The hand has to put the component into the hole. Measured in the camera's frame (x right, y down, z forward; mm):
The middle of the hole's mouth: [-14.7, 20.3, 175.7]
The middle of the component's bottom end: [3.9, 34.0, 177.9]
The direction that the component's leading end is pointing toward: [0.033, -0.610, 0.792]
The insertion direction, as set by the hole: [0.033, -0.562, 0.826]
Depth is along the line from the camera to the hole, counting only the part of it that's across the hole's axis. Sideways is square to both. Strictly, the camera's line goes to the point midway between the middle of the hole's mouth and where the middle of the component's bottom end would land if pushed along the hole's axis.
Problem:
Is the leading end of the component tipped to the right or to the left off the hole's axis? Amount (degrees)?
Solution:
0°
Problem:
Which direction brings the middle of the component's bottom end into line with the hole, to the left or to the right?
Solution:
Left
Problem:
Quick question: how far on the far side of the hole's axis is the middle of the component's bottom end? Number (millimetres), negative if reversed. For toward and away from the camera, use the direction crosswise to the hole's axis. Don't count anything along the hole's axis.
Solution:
+11.0
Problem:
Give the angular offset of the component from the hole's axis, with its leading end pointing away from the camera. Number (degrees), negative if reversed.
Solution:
-3
